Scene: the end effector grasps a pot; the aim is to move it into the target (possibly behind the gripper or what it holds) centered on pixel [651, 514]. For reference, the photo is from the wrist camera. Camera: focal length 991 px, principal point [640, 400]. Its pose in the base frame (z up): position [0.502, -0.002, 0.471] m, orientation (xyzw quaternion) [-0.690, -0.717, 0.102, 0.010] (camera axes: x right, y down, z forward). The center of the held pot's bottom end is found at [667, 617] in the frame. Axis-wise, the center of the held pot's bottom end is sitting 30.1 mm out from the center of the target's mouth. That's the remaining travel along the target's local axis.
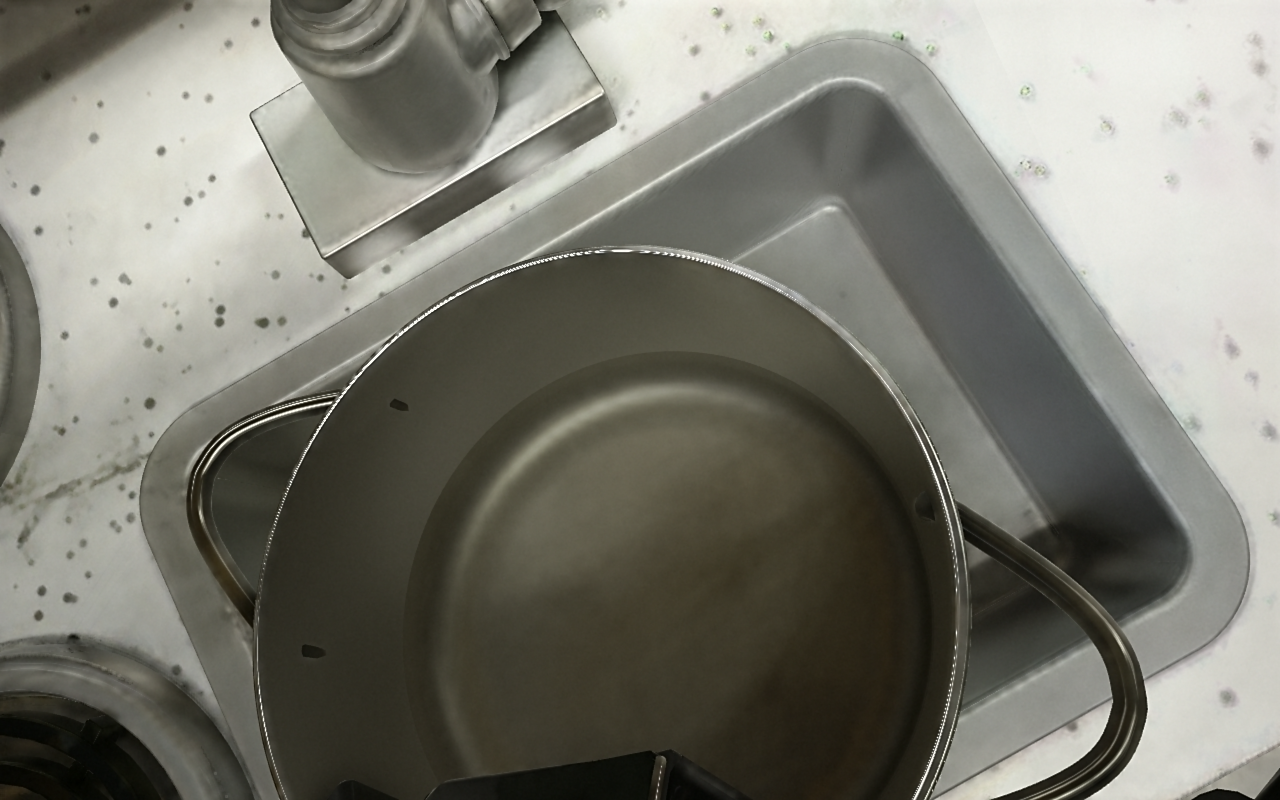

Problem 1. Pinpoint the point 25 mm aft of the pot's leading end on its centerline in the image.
[635, 608]

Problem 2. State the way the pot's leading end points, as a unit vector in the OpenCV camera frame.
[0.29, 0.28, 0.92]

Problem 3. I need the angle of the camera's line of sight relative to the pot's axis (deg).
16

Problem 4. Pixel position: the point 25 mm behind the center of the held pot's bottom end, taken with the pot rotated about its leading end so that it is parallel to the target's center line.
[655, 624]

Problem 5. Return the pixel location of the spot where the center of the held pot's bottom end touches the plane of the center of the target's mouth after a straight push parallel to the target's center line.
[679, 611]

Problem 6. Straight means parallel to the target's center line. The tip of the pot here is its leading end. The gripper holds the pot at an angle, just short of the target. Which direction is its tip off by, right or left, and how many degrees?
Right, 10 degrees

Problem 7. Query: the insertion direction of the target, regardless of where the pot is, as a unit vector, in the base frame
[0.00, 0.00, -1.00]

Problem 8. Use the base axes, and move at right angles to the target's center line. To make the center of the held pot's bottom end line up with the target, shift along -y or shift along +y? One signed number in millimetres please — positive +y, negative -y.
-8.3

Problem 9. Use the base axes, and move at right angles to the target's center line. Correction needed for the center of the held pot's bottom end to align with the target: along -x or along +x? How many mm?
24.4 mm -x

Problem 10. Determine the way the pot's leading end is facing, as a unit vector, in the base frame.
[0.12, 0.17, -0.98]

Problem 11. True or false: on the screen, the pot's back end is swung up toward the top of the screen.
True

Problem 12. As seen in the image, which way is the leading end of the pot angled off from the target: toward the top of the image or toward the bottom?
bottom

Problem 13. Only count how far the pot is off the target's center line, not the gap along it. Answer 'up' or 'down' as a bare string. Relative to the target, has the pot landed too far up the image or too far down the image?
down

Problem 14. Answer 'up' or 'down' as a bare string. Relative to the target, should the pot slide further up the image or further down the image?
up
